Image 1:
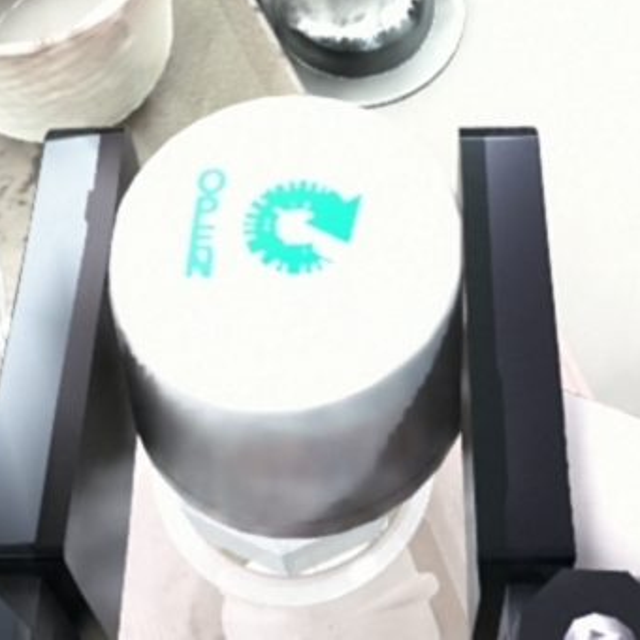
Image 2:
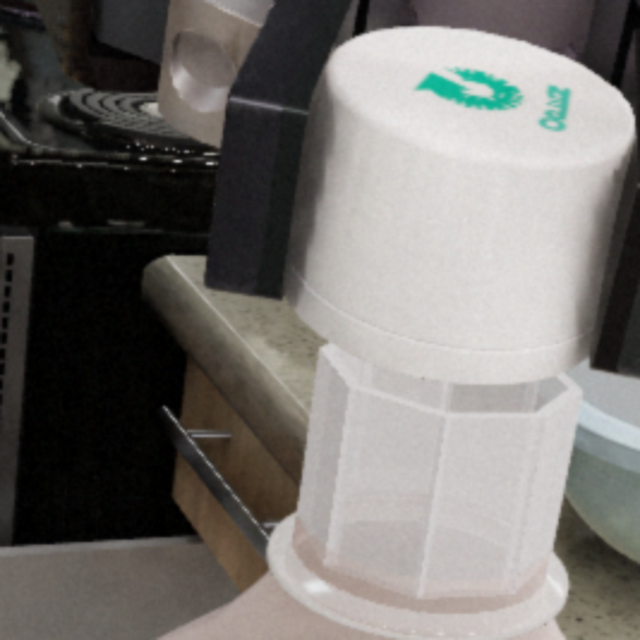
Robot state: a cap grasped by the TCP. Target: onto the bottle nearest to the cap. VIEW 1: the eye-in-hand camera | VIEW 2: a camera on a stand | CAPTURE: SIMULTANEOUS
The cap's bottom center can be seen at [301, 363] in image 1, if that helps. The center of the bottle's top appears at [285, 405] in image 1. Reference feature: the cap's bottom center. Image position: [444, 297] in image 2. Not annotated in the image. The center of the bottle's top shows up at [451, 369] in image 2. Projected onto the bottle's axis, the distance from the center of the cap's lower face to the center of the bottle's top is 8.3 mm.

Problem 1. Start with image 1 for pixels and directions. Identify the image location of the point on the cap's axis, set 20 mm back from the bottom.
[289, 257]

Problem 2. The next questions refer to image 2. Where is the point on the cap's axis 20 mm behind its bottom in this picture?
[478, 118]

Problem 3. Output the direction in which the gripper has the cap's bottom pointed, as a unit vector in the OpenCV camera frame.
[-0.23, 0.82, 0.53]

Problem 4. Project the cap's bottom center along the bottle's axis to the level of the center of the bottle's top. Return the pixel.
[432, 373]

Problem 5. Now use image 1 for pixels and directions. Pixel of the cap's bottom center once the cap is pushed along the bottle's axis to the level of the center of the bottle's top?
[304, 383]

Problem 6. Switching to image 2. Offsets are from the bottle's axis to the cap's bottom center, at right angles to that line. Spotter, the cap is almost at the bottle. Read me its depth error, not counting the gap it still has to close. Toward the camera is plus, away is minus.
+2.1 mm

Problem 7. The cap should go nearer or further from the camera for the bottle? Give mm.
Further, 2.1 mm.

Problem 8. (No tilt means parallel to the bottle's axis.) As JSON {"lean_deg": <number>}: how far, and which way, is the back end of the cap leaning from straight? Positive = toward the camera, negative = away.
{"lean_deg": 12}

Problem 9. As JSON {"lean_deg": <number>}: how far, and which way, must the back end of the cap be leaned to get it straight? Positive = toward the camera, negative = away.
{"lean_deg": -12}

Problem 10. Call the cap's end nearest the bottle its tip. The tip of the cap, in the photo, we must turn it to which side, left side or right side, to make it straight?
right

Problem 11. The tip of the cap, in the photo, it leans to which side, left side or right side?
left

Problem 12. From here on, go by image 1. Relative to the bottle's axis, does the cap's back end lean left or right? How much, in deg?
left, 1°

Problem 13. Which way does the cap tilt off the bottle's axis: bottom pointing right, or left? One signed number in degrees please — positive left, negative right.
-1

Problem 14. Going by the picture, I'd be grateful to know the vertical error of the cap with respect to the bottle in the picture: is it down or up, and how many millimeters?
Up, 2.1 mm

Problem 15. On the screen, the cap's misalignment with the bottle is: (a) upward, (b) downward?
(a) upward
